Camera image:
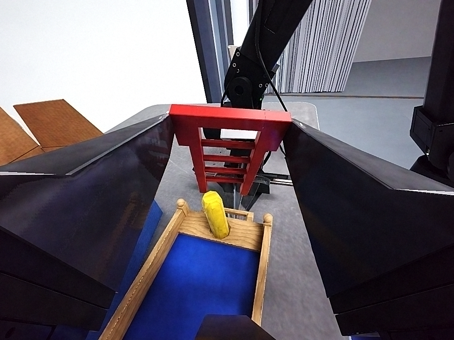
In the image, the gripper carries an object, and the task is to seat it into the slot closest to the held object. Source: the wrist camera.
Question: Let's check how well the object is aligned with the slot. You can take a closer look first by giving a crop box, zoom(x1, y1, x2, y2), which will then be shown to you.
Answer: zoom(130, 70, 320, 260)
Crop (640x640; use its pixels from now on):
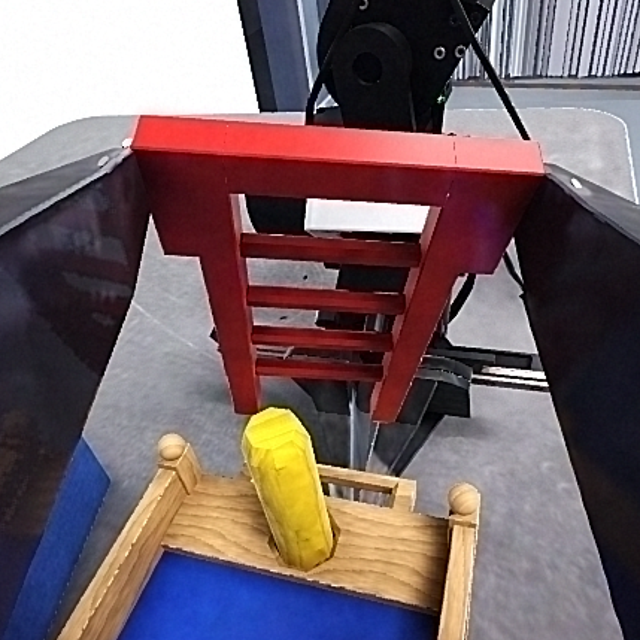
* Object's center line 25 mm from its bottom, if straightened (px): (302, 351)
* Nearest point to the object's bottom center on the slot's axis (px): (306, 407)
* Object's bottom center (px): (315, 413)
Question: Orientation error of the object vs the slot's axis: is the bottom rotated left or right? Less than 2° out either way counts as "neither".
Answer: Left
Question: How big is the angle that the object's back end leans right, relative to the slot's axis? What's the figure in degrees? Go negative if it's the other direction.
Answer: 6
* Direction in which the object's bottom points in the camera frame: [-0.05, 0.50, 0.87]
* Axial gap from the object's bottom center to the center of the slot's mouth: 38.5 mm
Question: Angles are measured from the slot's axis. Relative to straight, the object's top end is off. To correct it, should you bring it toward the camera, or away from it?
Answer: away
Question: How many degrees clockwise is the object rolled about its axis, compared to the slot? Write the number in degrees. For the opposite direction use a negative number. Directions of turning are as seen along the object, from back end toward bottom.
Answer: -14
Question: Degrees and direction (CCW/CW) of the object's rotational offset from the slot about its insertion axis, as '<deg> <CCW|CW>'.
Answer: 14 CCW
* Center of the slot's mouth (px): (323, 481)
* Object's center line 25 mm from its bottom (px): (318, 376)
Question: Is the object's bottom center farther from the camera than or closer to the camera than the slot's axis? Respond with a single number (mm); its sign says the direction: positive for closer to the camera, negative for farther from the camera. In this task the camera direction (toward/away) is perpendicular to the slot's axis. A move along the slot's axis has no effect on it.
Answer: 3.0
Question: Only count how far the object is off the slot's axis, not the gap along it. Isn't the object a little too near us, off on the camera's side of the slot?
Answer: Yes
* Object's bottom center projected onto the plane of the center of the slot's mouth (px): (331, 487)
